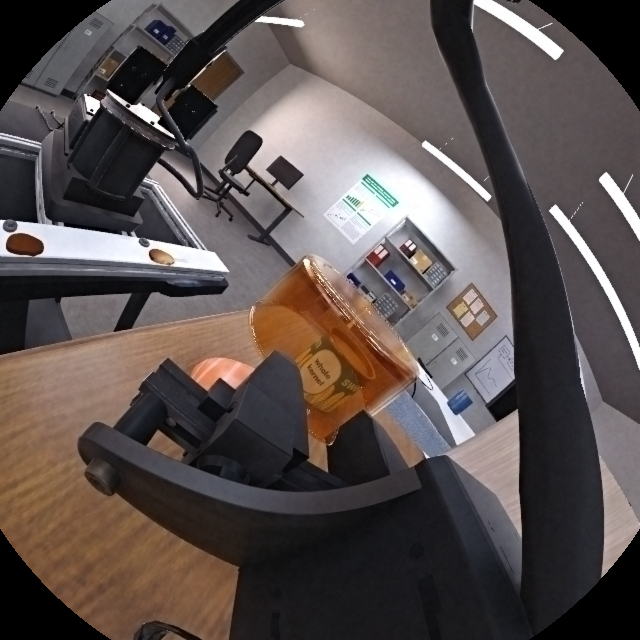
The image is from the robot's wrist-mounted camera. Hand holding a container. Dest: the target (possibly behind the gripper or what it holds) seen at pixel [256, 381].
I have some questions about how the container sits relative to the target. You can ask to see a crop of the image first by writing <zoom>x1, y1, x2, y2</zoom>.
<zoom>140, 240, 390, 490</zoom>
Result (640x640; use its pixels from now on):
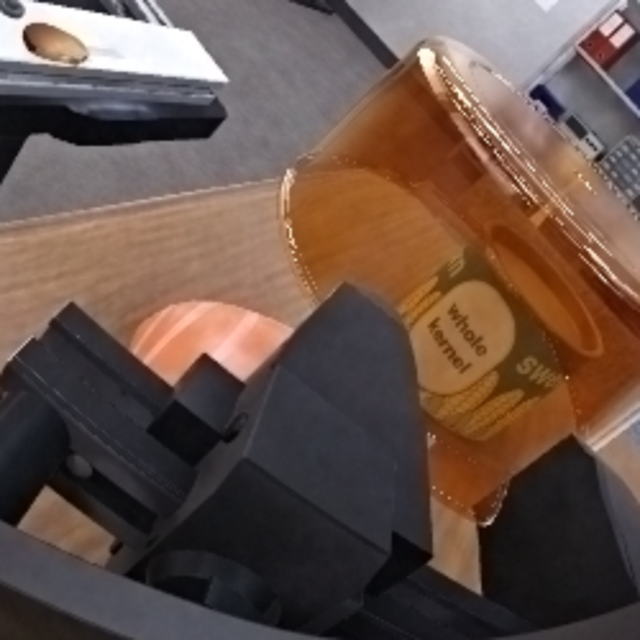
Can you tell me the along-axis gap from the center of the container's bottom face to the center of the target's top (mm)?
34.8 mm
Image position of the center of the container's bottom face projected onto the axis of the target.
[402, 265]
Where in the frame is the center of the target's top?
[296, 362]
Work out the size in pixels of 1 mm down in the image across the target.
4.5
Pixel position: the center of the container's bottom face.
[445, 307]
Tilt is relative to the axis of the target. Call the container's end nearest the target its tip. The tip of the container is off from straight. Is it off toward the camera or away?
away
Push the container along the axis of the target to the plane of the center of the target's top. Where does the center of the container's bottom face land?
[336, 399]
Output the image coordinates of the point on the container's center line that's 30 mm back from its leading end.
[553, 210]
